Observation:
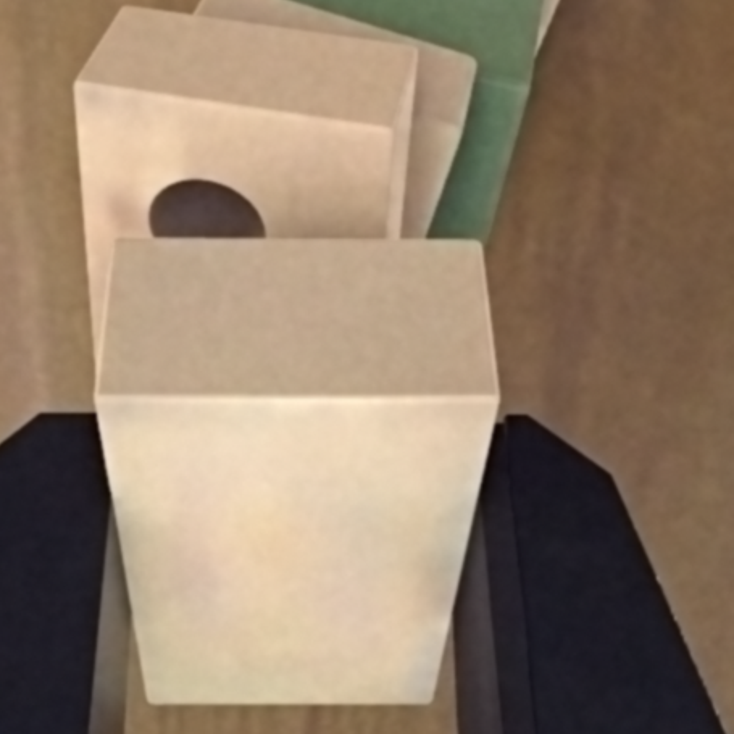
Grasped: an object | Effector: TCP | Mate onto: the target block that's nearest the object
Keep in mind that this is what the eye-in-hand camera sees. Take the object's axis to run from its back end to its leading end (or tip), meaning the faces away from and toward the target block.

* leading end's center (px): (292, 428)
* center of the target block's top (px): (229, 348)
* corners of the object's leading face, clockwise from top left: (110, 234), (482, 236), (423, 567), (154, 568)
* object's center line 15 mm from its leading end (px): (293, 579)
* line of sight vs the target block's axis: 46°
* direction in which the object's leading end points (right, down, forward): [-0.02, -0.73, 0.68]
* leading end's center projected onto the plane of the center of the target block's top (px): (313, 359)
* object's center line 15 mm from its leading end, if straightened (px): (254, 556)
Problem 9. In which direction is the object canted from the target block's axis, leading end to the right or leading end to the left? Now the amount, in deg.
left, 15°
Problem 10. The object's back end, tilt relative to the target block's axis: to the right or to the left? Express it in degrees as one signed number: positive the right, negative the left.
15
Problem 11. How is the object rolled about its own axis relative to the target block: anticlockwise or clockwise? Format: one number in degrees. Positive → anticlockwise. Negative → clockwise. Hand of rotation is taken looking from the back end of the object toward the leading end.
0
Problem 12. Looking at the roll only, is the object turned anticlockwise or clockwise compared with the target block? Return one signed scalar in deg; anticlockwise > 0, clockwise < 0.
0
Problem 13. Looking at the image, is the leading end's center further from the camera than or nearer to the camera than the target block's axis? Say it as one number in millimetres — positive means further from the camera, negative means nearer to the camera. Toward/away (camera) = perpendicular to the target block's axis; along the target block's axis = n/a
-2.3
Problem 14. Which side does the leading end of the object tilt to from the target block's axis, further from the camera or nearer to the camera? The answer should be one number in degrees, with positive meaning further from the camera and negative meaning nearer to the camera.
-9
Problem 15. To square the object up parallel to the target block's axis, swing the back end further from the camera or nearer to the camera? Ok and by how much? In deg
nearer, 9°
